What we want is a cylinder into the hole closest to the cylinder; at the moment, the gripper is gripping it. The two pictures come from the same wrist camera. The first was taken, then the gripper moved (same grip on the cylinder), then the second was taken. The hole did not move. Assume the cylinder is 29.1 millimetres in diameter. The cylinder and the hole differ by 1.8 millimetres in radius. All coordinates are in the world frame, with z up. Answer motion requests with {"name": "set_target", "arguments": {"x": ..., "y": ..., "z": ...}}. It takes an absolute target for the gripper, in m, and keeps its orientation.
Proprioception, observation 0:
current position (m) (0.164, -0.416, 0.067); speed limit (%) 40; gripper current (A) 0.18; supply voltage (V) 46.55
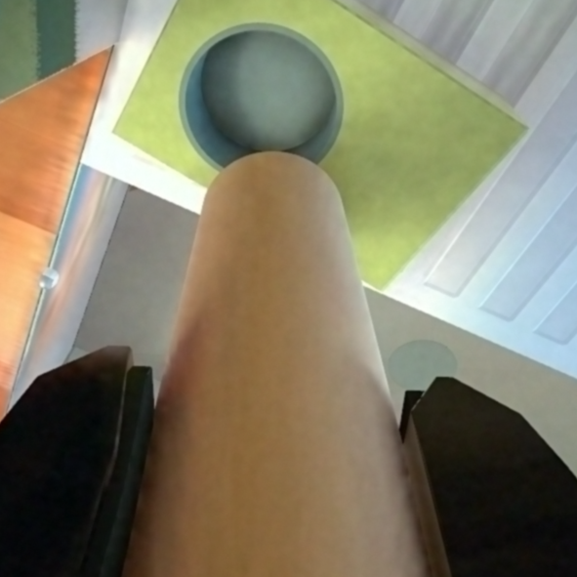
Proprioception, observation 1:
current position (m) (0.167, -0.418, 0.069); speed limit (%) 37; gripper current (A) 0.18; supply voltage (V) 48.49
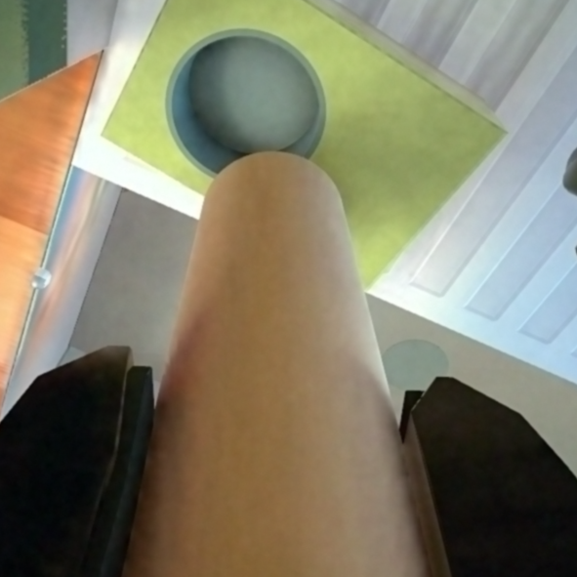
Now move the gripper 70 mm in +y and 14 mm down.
{"name": "set_target", "arguments": {"x": 0.167, "y": -0.348, "z": 0.055}}
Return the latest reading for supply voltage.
48.49 V
